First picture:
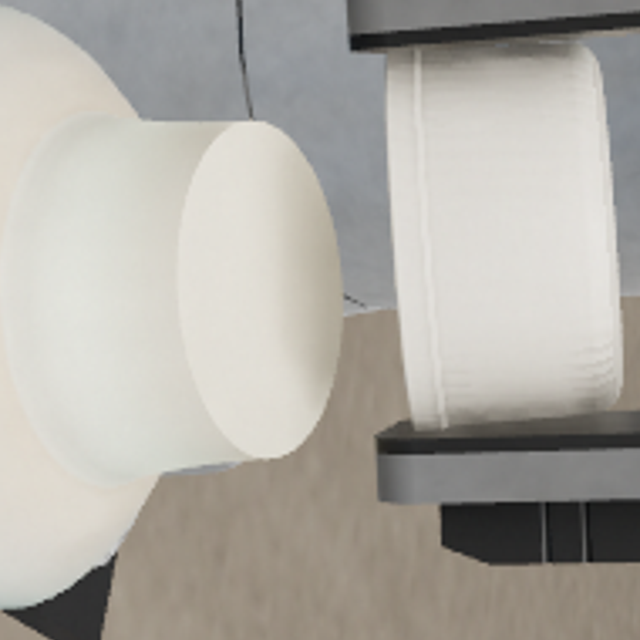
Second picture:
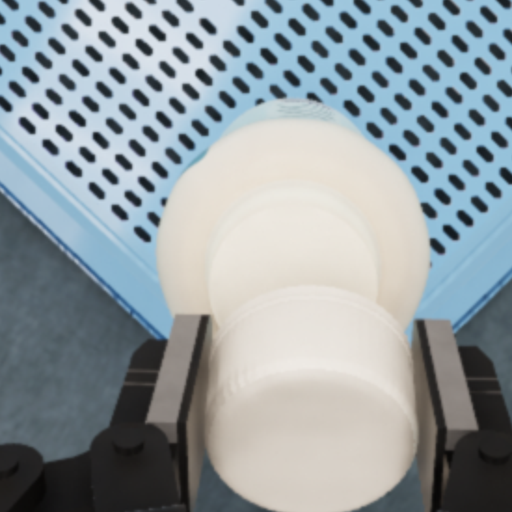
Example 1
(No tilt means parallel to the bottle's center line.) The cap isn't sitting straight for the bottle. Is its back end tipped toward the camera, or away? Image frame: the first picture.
Away

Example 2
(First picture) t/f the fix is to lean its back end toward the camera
true

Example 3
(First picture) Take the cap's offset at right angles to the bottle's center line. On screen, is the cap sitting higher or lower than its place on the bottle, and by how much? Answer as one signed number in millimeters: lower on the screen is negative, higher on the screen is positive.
+4.1 mm

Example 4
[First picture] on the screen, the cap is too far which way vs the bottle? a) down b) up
b

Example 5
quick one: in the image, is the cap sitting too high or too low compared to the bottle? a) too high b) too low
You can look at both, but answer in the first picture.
a

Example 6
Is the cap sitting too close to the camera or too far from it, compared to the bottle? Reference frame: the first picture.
Too far

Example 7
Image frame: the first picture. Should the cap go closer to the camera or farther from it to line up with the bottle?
Closer

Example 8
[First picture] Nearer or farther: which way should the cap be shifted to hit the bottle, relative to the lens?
Nearer
